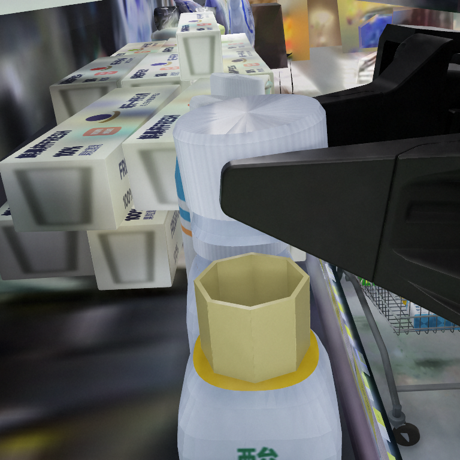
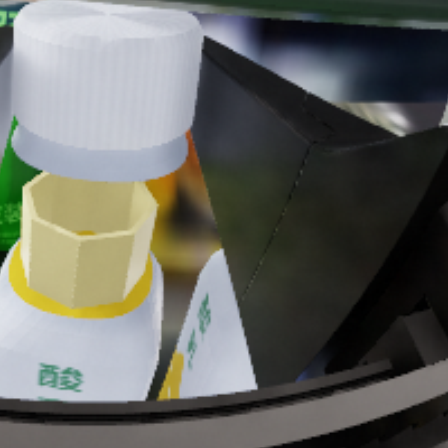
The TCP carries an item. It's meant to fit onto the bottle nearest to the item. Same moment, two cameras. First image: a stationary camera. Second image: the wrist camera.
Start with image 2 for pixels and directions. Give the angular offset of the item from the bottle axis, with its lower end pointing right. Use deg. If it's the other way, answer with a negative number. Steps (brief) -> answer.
Lower end at (101, 136)
20 mm back along its center line: (107, 45)
If it were straight, that would be at (109, 48)
The difference has a component of 2.4 px left
At about 5.13 px/mm, that's 2.4 / 5.13 = 0.5 mm
Its rear end leans asin(0.5 / 20) = 1° that way, so its lower end points right
So: 1
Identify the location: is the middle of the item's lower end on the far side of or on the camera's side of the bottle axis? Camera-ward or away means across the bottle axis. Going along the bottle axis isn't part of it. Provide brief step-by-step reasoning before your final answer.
Image 2: lower end at (101, 136), bottle at (89, 197)
Image 1: lower end at (259, 212), bottle at (251, 278)
Let g be the gap along the axis, d the offset away from image 2's camera, and s the offset to the right in image 2
s ≈ 1.1 mm
In image 2 it looks 12.9 mm out along the axis: 0.8 g + 0.61 d = 12.9
In image 1 it looks 3.3 mm across the axis (right is positive): -1.0 d - 0.02 s = 3.3
Solving: g = 18.7 mm, d = -3.3 mm
So: camera's side
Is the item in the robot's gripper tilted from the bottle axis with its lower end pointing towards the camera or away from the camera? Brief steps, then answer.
Lower end at (101, 136)
20 mm back along its center line: (107, 45)
If it were straight, that would be at (109, 48)
The difference has a component of 2.5 px away from the camera
At about 1.78 px/mm, that's 2.5 / 1.78 = 1.4 mm
Its rear end leans asin(1.4 / 20) = 4° that way, so its lower end points towards the camera
So: towards
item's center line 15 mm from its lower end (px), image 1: (252, 157)
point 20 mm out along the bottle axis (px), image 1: (246, 210)
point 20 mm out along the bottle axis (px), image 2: (97, 123)
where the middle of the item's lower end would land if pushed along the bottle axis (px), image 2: (93, 206)
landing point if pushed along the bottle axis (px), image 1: (263, 275)
